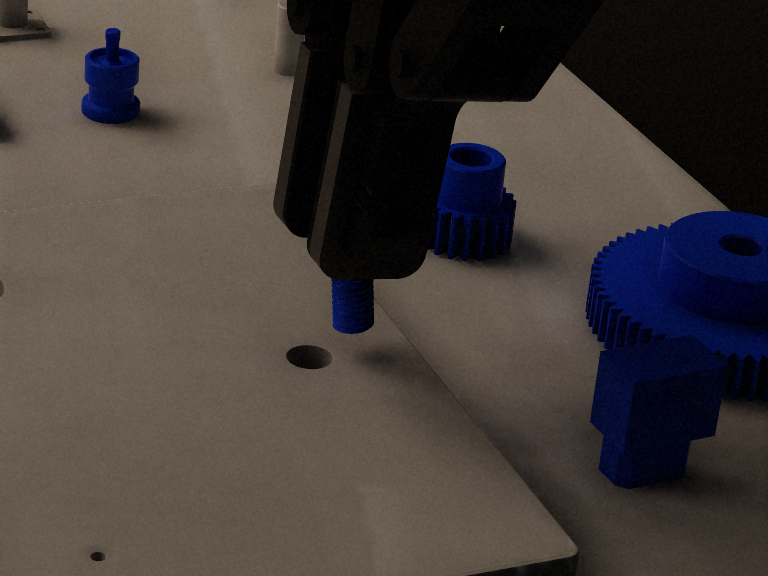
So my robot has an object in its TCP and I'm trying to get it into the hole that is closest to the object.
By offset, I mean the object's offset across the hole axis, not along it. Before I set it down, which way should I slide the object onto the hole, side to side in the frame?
Left

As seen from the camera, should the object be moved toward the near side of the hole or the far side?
near

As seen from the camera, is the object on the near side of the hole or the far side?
far

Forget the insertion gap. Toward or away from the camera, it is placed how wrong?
Too far away from the camera

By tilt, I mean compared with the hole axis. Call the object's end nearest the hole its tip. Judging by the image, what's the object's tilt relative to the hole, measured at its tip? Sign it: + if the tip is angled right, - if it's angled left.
5°

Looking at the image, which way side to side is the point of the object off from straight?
Right
